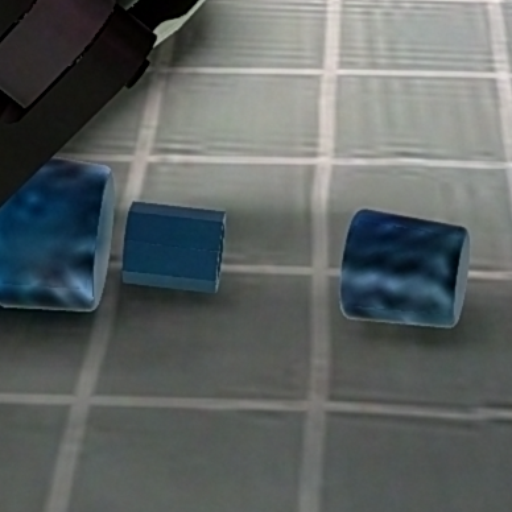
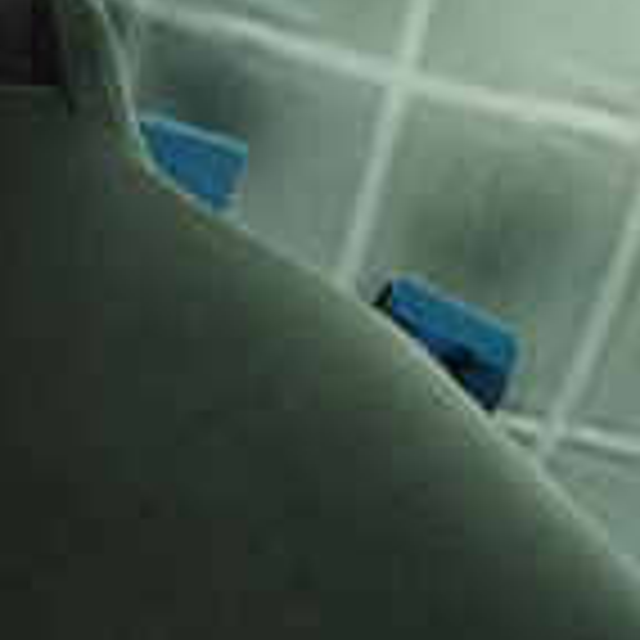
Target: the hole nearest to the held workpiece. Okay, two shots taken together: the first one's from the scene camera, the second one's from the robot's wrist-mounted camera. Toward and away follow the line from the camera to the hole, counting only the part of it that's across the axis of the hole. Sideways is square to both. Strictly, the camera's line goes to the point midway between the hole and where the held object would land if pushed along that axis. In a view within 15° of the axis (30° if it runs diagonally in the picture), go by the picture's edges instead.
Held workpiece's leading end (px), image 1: (221, 252)
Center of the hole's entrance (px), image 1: (350, 262)
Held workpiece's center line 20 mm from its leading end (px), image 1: (110, 239)
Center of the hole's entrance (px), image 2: (363, 333)
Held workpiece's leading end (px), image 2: (231, 194)
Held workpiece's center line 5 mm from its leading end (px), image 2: (196, 182)
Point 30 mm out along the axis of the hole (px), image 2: (166, 230)
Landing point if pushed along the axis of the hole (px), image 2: (393, 276)
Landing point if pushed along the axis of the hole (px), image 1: (357, 270)

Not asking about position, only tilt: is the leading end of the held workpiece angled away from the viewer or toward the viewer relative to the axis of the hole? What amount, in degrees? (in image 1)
Away, 10°

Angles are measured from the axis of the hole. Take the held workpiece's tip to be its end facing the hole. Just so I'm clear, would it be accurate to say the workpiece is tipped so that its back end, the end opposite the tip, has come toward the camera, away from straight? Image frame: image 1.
Yes

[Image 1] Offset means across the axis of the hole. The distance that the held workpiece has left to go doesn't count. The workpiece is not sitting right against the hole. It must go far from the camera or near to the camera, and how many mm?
Near to the camera, by 8.6 mm.

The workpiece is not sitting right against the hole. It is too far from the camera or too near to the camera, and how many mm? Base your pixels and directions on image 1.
Too far from the camera, by 8.6 mm.
